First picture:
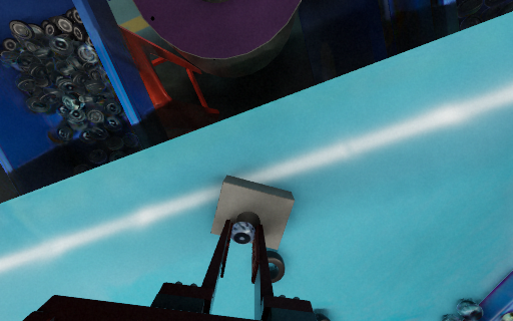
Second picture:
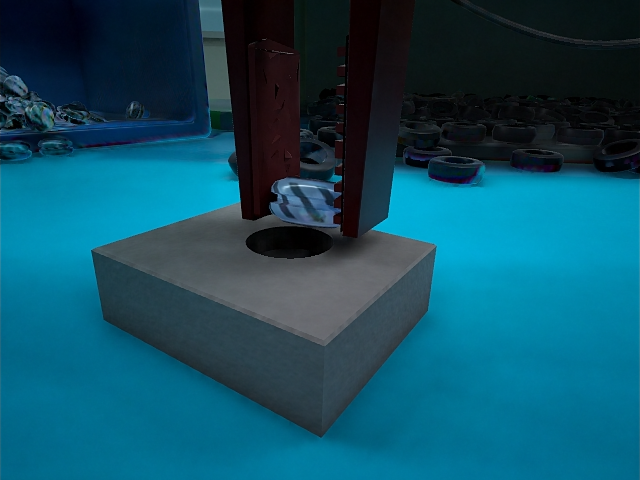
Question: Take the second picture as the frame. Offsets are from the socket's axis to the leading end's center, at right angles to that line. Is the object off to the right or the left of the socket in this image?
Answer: The right
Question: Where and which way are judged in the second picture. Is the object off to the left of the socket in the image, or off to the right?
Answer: It's off to the right.
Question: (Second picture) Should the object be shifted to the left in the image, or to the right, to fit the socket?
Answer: It should be shifted to the left.
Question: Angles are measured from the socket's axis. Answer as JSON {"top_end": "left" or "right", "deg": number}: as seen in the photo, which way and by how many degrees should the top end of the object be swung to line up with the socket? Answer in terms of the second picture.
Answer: {"top_end": "left", "deg": 7}
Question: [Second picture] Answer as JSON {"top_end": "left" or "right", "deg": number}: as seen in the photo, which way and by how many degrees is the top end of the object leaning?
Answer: {"top_end": "right", "deg": 7}
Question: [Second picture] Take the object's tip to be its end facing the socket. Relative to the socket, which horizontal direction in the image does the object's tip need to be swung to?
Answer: Right
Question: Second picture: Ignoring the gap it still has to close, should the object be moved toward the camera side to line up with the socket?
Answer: Yes
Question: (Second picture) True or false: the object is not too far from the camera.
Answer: False
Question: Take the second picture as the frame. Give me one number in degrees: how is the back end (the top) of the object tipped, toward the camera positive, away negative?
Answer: -15°
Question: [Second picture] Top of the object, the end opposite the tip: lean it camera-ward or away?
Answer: Camera-ward
